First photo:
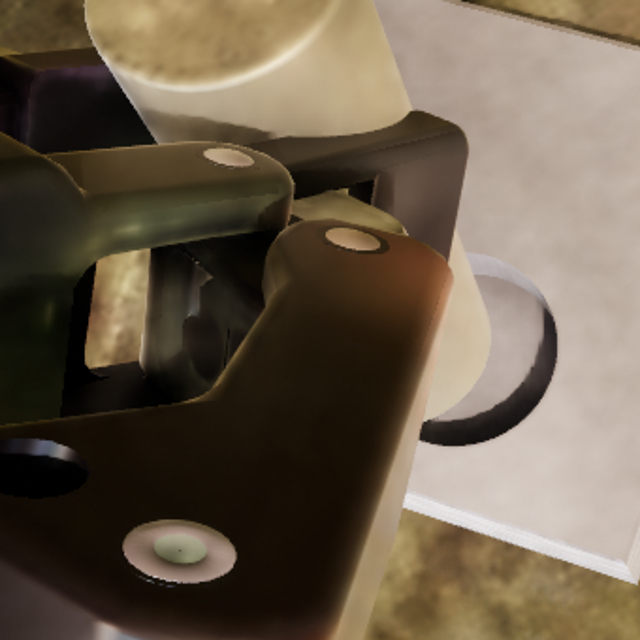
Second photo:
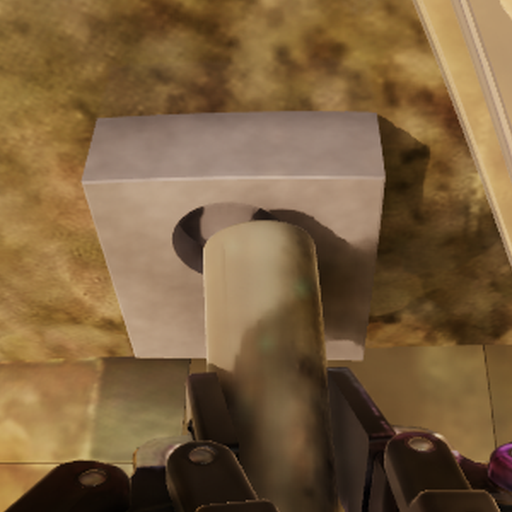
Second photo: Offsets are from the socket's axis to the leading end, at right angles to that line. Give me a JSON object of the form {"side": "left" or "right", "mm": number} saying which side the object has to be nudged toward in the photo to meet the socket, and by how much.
{"side": "left", "mm": 6.8}

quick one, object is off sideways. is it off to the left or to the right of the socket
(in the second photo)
to the right

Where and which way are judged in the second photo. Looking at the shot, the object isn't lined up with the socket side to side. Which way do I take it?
Left

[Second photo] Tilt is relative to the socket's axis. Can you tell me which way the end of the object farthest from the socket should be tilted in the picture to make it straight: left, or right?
Left

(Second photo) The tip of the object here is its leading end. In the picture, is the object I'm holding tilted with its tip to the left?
Yes

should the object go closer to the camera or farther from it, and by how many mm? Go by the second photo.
farther from the camera, 3.7 mm

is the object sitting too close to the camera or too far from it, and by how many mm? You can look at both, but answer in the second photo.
too close to the camera, 3.7 mm

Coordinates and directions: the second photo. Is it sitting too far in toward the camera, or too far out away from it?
Too far in toward the camera

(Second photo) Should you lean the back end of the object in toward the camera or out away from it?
toward
